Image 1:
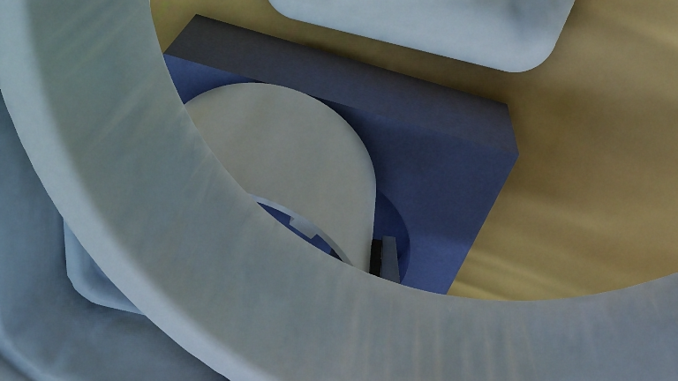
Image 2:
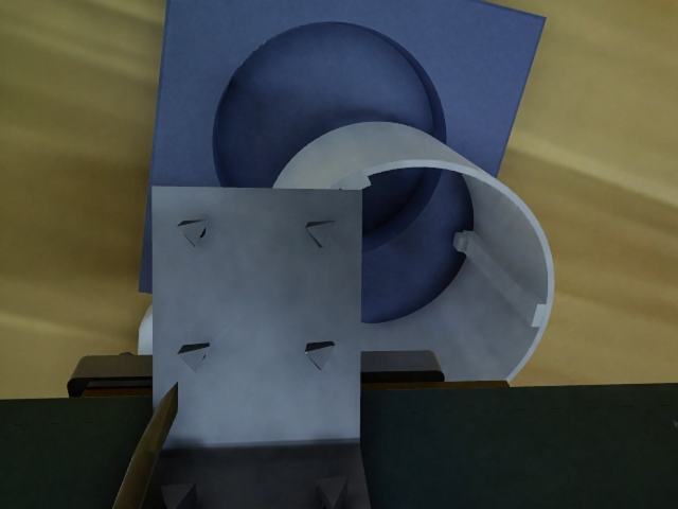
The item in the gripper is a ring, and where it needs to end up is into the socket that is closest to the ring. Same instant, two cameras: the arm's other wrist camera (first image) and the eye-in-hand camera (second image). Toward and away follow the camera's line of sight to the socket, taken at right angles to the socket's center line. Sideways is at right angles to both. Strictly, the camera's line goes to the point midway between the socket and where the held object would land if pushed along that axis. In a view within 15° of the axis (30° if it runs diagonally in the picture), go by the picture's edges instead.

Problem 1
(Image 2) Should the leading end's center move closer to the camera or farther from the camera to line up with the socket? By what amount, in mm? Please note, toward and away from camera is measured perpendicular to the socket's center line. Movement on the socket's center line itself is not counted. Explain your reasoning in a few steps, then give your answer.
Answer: Image 2: leading end at x=372, y=232, socket at x=332, y=149
Image 1: leading end at x=264, y=185, socket at x=304, y=248
Let g be the gap along the axis, d the offset away from image 2's camera, and s the offset to the right in image 2
s ≈ -2.2 mm
In image 2 it looks 34.4 mm out along the axis: 0.2 g + 0.98 d + 0.03 s = 34.4
In image 1 it looks -19.5 mm out along the axis: 0.67 g - 0.58 d + 0.46 s = -19.5
Solving: g = 2.4 mm, d = 34.7 mm
Answer: closer, 34.7 mm
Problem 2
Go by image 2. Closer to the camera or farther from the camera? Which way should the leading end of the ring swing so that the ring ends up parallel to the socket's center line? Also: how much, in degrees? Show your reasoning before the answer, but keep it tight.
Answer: If it were straight, the ring would be seen about 21° from end-on
It's seen about 22° from end-on
Its tail end leans 22 - 21 = 1° farther from the camera, so its leading end points closer to the camera
Answer: farther, 1 degree
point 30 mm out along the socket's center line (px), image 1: x=292, y=302
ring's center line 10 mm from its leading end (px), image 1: x=259, y=200
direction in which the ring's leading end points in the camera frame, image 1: [0.09, -0.56, 0.82]
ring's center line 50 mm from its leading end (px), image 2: x=400, y=289
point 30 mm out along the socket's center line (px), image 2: x=342, y=166
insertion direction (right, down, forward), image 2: [-0.12, -0.35, 0.93]
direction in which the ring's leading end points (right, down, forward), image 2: [-0.10, -0.37, 0.92]
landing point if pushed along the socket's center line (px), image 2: x=371, y=230
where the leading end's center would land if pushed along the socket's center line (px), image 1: x=266, y=181
